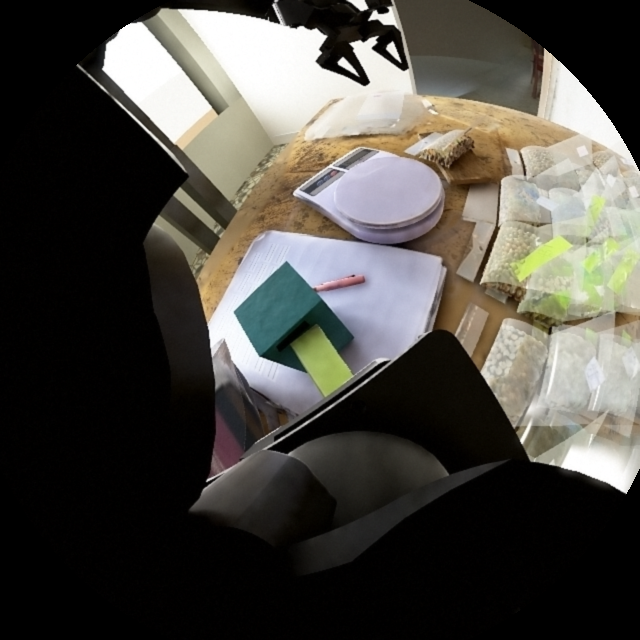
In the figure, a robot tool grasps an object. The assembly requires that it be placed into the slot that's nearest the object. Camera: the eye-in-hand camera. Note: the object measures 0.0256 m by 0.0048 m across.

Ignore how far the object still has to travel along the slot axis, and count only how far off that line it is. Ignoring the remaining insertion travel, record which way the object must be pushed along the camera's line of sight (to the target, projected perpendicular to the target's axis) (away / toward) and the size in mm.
Toward, 5 mm

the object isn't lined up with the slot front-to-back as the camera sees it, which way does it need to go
forward, toward the camera

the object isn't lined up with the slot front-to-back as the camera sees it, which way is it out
back, away from the camera

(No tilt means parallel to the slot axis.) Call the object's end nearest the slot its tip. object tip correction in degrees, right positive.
-4

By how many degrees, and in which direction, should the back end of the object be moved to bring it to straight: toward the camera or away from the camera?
4°, toward the camera

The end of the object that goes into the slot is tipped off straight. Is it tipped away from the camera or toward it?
toward

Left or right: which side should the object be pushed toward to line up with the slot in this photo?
left

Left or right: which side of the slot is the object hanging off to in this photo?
right
